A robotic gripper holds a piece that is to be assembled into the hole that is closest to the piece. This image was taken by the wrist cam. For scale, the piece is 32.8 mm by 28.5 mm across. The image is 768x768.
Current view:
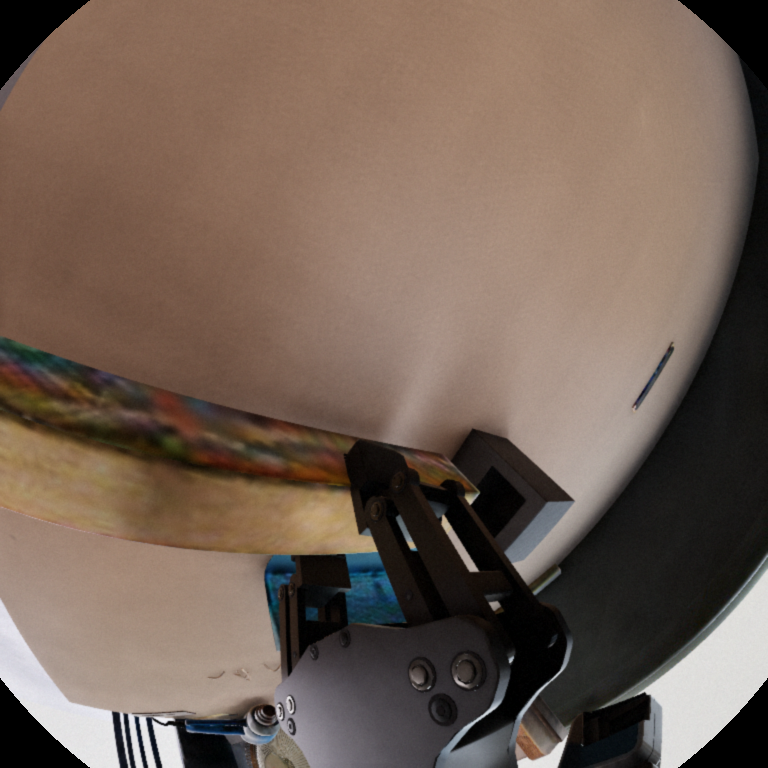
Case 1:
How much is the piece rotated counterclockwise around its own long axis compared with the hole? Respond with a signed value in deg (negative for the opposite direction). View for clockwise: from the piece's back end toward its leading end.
+1.2
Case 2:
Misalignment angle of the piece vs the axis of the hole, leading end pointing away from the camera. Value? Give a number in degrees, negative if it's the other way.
+4.7
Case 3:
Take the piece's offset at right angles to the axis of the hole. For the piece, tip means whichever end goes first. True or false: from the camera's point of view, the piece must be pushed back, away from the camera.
False
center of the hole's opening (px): (490, 505)
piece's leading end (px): (440, 499)
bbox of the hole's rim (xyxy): [458, 465, 526, 546]
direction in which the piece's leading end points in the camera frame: [0.74, 0.26, 0.62]
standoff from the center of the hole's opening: 37.9 mm
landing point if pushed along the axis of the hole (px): (487, 501)
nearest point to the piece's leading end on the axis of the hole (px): (443, 504)
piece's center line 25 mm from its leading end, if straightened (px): (399, 496)
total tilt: 4.9 degrees
